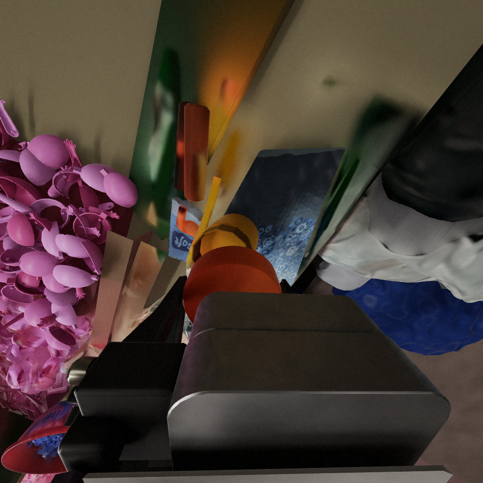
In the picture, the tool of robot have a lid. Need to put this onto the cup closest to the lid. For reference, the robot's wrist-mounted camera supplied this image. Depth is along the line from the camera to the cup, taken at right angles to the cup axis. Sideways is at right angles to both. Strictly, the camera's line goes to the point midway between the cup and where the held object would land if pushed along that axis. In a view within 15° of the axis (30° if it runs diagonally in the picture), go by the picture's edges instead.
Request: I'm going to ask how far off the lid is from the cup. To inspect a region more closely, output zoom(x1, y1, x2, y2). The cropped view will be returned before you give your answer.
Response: zoom(140, 150, 330, 340)
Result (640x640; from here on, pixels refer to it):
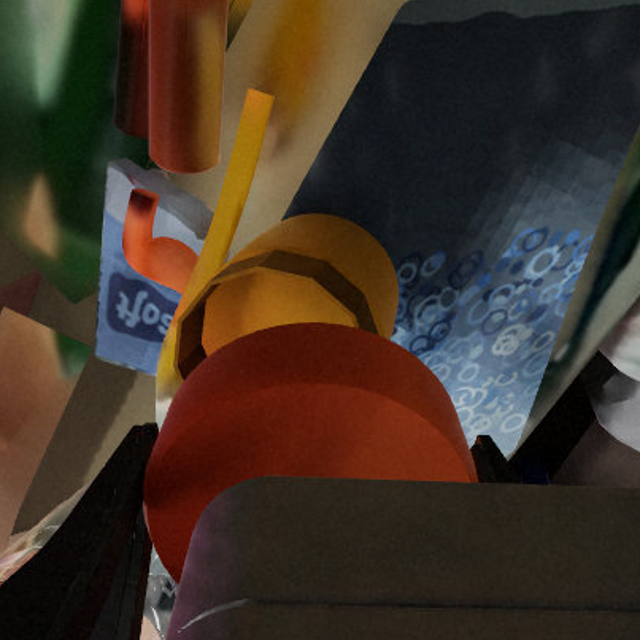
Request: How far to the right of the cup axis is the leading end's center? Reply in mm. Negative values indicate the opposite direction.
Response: 20.9
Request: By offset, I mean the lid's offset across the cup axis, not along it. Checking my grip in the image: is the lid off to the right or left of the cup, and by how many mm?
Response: Right, 20.9 mm
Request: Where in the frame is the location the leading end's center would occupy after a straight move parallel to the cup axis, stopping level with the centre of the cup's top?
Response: [344, 372]
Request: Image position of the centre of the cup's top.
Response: [270, 366]
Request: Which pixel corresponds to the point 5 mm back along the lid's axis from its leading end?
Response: [312, 467]
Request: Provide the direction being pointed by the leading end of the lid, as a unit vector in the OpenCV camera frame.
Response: [-0.03, -0.41, 0.91]
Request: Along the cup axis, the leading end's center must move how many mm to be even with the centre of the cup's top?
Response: 46.2 mm
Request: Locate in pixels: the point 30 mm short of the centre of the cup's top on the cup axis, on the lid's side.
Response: [240, 412]
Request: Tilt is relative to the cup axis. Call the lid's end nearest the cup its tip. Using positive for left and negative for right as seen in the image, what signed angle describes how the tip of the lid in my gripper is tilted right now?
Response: 12.3°
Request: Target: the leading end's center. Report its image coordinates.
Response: [313, 453]
